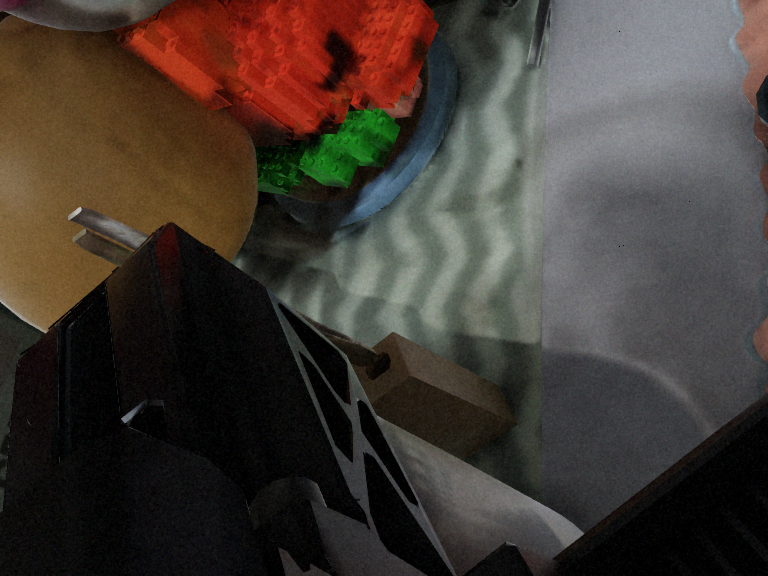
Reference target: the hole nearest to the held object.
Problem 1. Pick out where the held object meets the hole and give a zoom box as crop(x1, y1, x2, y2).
crop(310, 290, 440, 420)
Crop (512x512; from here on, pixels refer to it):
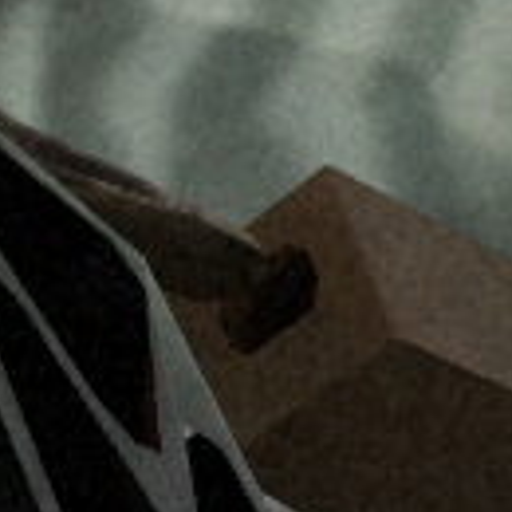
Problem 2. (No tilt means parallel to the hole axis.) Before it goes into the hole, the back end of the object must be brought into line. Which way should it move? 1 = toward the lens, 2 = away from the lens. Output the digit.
2
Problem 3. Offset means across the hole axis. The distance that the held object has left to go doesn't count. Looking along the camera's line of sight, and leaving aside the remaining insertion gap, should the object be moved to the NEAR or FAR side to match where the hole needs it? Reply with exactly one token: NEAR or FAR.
NEAR
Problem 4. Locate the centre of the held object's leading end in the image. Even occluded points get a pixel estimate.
(244, 279)
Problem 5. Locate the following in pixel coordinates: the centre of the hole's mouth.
(268, 298)
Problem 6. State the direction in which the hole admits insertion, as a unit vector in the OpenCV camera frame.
[0.60, 0.35, 0.72]
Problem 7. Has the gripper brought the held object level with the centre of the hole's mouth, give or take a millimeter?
Yes
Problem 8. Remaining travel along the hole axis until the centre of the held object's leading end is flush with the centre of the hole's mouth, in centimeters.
0.04 cm
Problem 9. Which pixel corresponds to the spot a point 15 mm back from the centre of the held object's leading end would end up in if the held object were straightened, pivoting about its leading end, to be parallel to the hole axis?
(88, 209)
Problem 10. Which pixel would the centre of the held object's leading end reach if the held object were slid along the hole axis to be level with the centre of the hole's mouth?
(248, 281)
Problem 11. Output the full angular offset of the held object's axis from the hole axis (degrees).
12°
